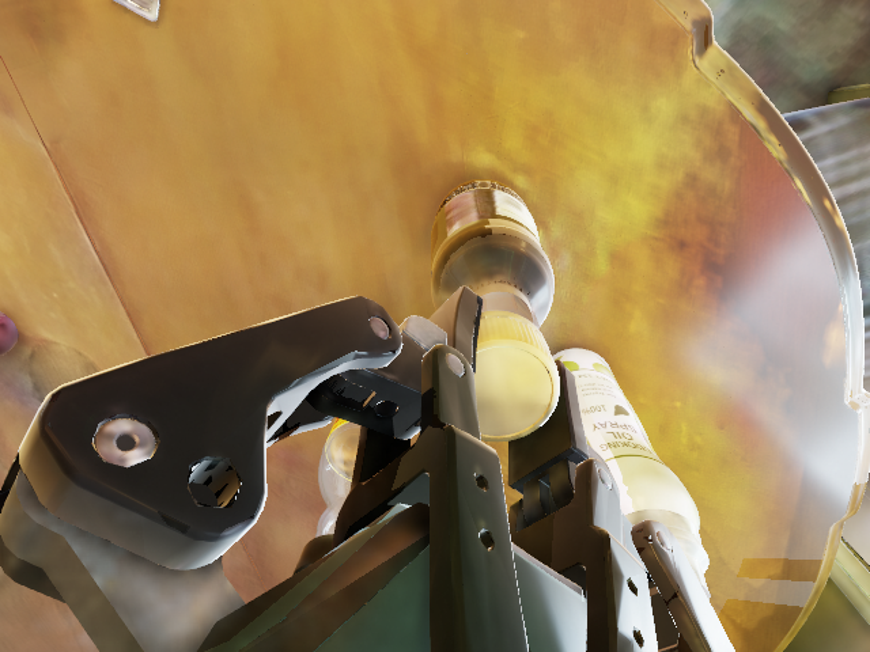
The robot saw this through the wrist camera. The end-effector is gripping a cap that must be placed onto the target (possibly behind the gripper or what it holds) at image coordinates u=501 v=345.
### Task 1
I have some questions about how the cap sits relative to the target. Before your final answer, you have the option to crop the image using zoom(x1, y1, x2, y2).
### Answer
zoom(420, 280, 580, 440)
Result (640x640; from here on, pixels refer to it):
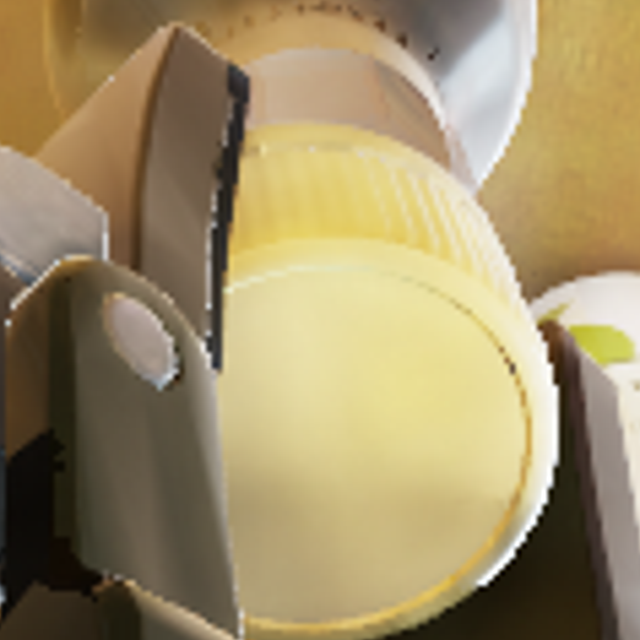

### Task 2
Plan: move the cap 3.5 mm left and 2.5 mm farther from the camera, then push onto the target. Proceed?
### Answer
Not yet. That move goes the wrong way. Shift the cap 3.5 mm right and 2.5 mm farther from the camera. Then push it straight on.

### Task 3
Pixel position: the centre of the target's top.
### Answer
[324, 263]

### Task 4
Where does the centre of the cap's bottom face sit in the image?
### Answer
[290, 324]

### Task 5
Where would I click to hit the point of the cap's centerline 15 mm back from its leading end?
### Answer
[309, 421]

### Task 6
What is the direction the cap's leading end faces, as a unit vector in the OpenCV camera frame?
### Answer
[0.03, -0.38, 0.93]

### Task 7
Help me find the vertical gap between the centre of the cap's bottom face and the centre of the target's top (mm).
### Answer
15.2

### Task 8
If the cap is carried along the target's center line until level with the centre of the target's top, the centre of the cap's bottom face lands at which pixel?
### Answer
[278, 242]

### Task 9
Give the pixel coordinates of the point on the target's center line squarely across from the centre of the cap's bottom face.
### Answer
[340, 347]
